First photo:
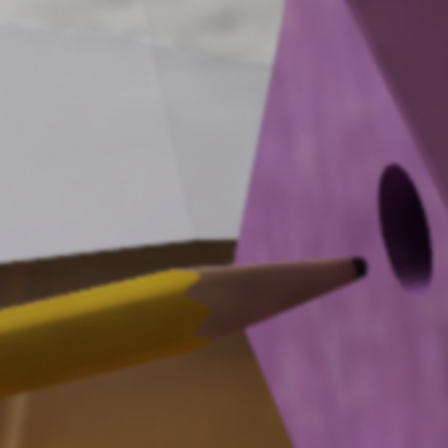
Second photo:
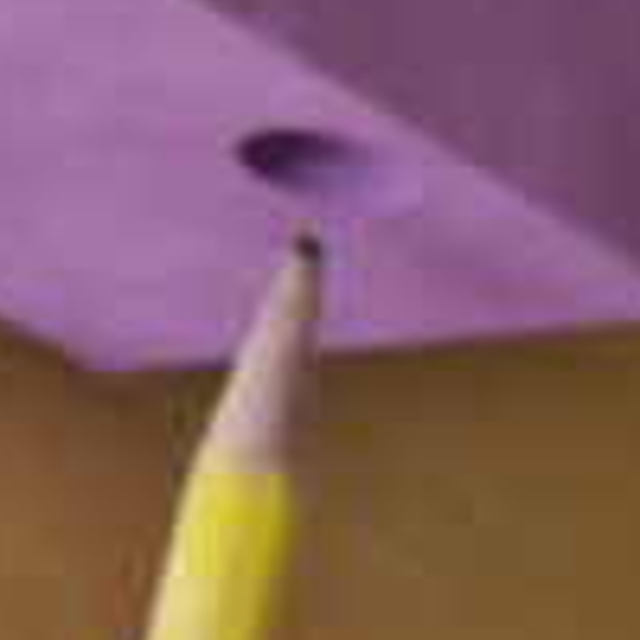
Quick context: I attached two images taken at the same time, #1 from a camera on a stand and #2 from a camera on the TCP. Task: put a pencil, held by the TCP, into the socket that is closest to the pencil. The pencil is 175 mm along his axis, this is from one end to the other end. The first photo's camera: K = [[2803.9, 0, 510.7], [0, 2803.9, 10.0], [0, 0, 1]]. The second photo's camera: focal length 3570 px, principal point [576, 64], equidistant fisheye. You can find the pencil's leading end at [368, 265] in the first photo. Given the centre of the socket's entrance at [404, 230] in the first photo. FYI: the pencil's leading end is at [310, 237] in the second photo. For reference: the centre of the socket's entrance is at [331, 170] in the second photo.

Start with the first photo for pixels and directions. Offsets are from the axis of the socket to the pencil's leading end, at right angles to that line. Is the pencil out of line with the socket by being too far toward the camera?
No

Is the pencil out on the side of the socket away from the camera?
Yes

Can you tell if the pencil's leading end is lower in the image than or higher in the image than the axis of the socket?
Lower

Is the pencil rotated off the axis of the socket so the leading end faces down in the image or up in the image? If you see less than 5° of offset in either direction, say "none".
none

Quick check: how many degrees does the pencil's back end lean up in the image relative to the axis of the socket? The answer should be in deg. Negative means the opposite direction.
0
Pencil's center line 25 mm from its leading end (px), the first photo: [97, 331]
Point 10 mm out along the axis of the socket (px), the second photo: [294, 318]
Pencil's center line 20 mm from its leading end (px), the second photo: [229, 537]
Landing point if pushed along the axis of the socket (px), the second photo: [323, 182]
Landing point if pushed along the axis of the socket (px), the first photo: [406, 256]
